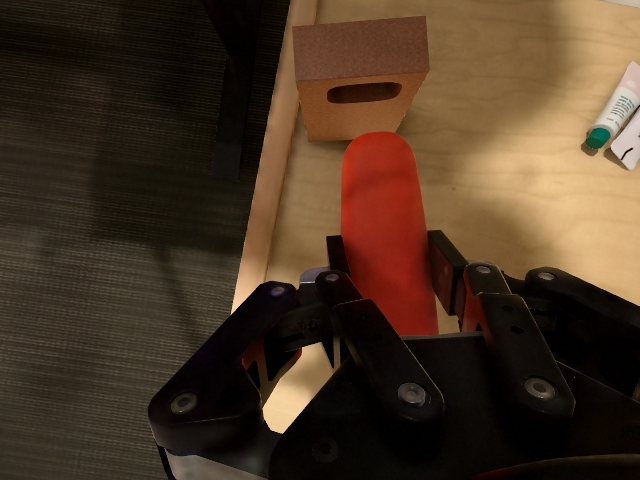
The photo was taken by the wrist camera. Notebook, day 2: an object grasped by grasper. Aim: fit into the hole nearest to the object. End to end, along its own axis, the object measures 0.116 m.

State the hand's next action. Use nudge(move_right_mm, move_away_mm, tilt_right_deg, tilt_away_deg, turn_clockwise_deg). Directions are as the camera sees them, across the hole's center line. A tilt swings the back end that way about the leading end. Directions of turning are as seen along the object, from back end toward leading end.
nudge(-4.2, 2.2, 0, 3, 0)
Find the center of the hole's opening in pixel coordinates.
(363,93)
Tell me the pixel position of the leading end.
(375,135)
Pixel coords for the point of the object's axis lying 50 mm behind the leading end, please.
(382,240)
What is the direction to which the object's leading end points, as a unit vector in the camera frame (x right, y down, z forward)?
[-0.06, -1.00, 0.08]
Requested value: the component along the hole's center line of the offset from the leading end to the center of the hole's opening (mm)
21.3 mm
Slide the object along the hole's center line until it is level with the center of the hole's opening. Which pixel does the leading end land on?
(372,90)
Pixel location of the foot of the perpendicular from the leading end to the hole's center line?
(366,137)
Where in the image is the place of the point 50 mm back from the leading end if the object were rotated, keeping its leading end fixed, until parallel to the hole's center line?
(382,240)
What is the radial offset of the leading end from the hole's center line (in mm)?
4.7 mm
